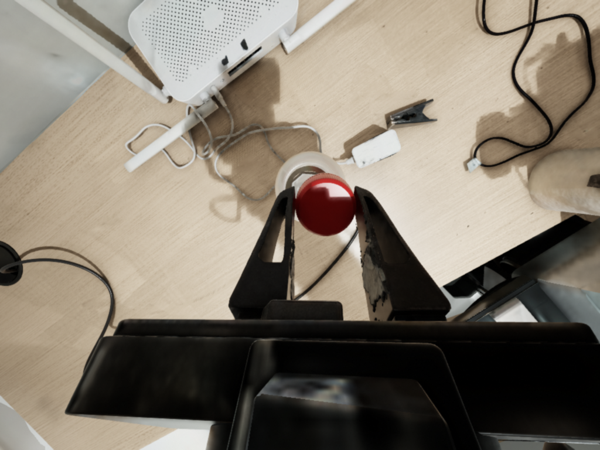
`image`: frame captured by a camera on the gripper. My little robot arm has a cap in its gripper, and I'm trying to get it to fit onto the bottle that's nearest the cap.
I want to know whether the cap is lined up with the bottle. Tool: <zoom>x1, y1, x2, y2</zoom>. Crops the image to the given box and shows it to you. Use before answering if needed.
<zoom>260, 140, 390, 270</zoom>
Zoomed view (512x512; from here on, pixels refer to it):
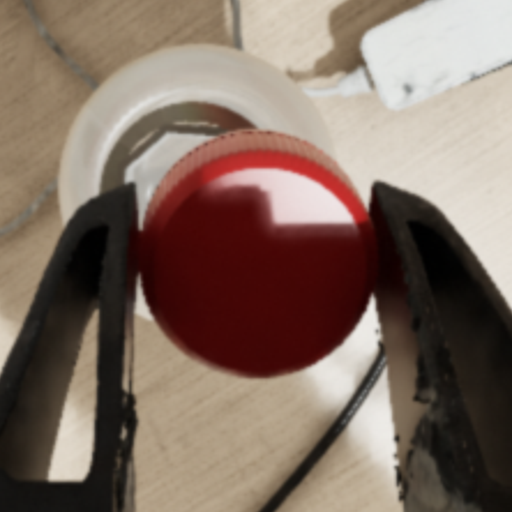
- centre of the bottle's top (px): (189, 201)
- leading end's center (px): (252, 240)
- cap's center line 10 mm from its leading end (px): (256, 259)
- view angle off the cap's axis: 14.6°
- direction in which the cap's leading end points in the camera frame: [0.05, -0.35, 0.94]
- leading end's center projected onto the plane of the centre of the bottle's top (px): (248, 229)
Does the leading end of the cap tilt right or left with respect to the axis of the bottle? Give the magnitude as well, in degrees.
0.8° left
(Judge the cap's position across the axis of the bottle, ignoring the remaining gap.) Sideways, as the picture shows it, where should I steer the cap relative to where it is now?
Further left
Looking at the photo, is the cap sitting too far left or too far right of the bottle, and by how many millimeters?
Too far right, 9.6 mm
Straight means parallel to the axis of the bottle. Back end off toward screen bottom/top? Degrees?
Toward screen bottom, 9.3°
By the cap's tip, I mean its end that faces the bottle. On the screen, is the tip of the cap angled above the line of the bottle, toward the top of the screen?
Yes
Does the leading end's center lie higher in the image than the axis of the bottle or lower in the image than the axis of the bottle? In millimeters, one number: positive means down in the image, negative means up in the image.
4.4
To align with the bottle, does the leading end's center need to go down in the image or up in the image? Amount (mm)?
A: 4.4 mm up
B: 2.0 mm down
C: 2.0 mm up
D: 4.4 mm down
A
